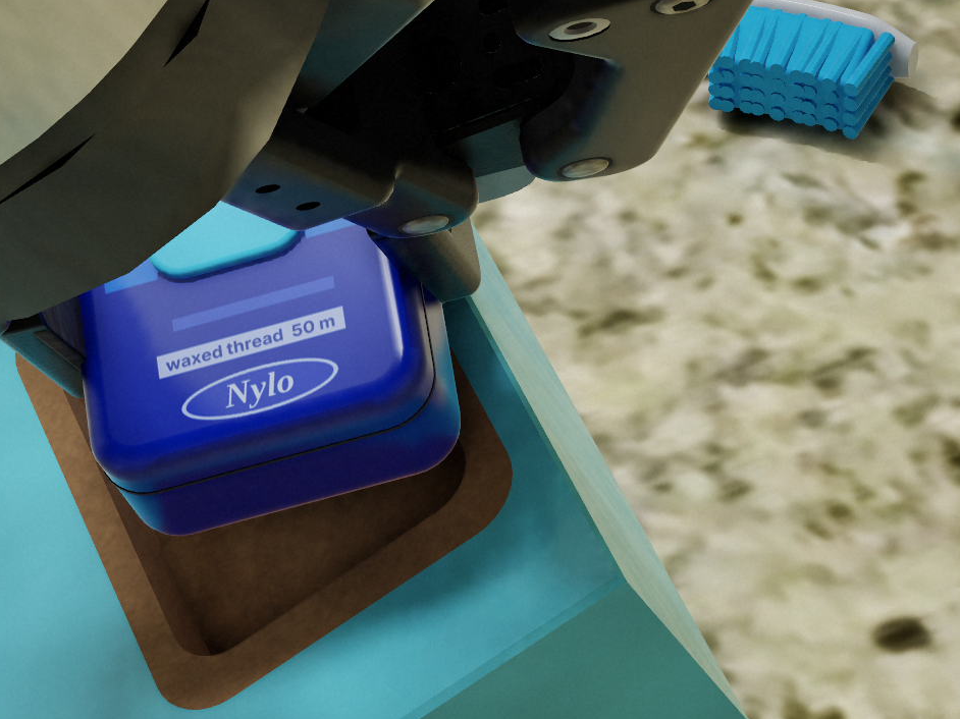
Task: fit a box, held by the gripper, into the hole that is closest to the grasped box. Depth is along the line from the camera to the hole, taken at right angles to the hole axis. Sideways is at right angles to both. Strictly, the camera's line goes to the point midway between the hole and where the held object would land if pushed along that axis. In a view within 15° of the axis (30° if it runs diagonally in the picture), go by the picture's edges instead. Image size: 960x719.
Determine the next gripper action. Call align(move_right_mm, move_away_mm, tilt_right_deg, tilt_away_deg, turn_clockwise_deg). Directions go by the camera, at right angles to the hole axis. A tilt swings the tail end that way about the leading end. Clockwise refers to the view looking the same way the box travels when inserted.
align(-10.7, -0.2, -5, 12, -17)
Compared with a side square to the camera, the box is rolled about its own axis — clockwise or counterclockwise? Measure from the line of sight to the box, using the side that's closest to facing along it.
clockwise
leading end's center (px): (276, 297)
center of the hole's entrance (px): (253, 411)
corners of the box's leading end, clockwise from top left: (93, 140), (401, 52), (471, 465), (146, 552)
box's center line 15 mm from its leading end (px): (235, 234)
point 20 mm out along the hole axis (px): (168, 321)
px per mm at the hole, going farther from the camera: 6.2
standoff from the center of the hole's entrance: 1.09 cm
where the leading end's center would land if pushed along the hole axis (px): (321, 347)
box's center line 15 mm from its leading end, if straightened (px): (213, 227)
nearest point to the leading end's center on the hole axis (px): (208, 362)
